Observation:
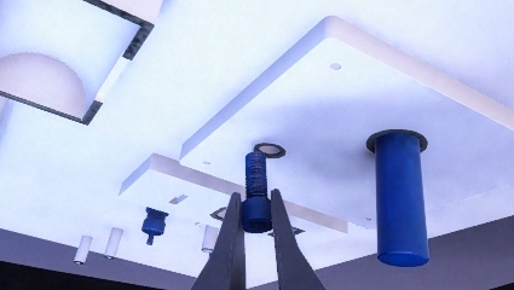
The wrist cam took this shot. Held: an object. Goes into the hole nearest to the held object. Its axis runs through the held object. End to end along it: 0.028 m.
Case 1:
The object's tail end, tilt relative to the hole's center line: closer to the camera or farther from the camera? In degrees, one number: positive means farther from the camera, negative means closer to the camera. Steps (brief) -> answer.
If it were straight, the object would be seen about 64° from end-on
It's seen about 57° from end-on
Its tail end leans 64 - 57 = 7° closer to the camera, so its leading end points farther from the camera
Answer: -7
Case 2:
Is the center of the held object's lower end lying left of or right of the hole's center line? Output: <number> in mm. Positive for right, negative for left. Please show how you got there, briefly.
Leading end at (255, 157), hole at (269, 151)
Gap along the axis ≈ 5.5 mm
Pushed straight in, it lands at (257, 144)
Its miss has a component of 12.9 px left
Scale that way ≈ 2.52 px/mm
Offset = 12.9 / 2.52 = 5.1 mm
Answer: -5.1
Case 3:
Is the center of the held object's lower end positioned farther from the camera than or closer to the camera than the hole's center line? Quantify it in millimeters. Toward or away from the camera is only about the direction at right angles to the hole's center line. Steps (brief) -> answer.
Leading end at (255, 157), hole at (269, 151)
Gap along the axis ≈ 5.5 mm
Pushed straight in, it lands at (257, 144)
Its miss has a component of 5.0 px closer to the camera
Scale that way ≈ 1.16 px/mm
Offset = 5.0 / 1.16 = 4.3 mm
Answer: 4.3 mm closer
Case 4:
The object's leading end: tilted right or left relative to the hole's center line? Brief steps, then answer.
Leading end at (255, 157)
20 mm back along its center line: (257, 204)
If it were straight, that would be at (248, 207)
The difference has a component of 8.2 px right
At about 2.78 px/mm, that's 8.2 / 2.78 = 2.9 mm
Its tail end leans asin(2.9 / 20) = 8° that way, so its leading end points left
Answer: Left
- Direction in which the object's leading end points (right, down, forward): [-0.05, -0.73, 0.68]
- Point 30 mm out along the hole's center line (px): (260, 225)
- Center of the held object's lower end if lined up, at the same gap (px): (268, 163)
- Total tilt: 11°
